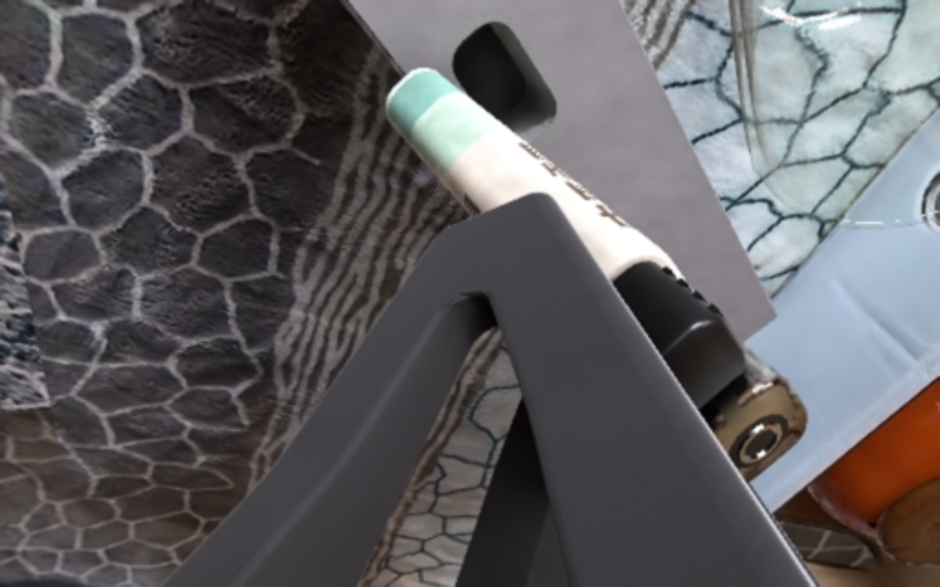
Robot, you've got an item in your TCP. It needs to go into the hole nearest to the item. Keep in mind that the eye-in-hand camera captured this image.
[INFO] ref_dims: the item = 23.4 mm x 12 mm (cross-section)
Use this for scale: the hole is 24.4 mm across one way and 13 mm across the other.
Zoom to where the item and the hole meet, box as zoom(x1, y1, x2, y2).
zoom(250, 0, 780, 530)
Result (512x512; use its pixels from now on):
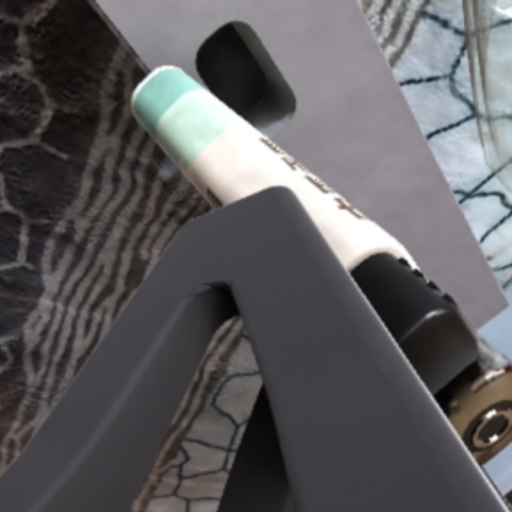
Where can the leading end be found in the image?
(183, 122)
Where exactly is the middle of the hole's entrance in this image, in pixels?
(248, 85)
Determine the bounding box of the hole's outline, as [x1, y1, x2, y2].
[195, 21, 296, 142]
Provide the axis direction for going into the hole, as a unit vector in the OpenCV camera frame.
[-0.31, -0.51, 0.80]
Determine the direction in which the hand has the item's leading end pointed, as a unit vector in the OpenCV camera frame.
[-0.37, -0.52, 0.77]
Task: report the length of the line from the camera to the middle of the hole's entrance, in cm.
13.1 cm
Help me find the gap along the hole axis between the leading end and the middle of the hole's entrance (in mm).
1.9
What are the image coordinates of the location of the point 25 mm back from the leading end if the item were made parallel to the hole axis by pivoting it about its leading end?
(226, 172)
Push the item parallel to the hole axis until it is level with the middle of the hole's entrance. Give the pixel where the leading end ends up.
(180, 119)
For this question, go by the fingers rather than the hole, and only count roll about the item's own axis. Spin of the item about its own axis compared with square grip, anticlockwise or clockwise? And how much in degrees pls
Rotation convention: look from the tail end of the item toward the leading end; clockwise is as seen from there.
3° anticlockwise
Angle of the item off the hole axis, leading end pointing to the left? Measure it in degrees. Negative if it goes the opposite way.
4
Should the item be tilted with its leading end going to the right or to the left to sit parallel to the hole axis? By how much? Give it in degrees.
4° right
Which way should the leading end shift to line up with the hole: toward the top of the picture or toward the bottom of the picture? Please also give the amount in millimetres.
5.4 mm up
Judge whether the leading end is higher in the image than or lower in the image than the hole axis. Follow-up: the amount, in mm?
5.4 mm lower
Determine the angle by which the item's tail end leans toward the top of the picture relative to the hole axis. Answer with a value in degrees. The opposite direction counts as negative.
-1
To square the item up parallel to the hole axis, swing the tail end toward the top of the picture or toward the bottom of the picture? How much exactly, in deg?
1° up
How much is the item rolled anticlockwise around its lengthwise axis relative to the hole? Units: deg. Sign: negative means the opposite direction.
3
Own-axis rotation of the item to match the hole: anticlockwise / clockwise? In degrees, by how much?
3° clockwise
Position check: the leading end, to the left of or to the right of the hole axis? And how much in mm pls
13.6 mm left
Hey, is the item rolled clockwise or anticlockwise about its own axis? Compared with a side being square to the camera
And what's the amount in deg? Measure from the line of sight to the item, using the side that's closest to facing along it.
4° clockwise
